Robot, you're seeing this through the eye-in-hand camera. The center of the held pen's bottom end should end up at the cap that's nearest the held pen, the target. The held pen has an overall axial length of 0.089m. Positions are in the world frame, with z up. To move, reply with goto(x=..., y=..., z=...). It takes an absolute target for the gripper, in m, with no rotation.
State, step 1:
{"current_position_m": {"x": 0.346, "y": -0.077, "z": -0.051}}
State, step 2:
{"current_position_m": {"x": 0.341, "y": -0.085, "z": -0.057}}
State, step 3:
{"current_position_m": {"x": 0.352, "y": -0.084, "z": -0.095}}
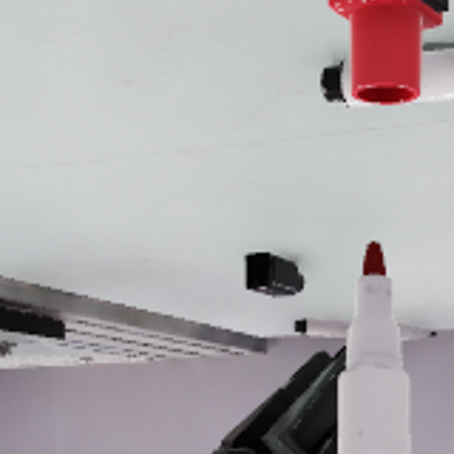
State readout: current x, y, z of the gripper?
{"x": 0.352, "y": -0.084, "z": -0.095}

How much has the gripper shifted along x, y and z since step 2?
{"x": 0.011, "y": 0.001, "z": -0.038}

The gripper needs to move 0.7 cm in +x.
goto(x=0.359, y=-0.084, z=-0.095)
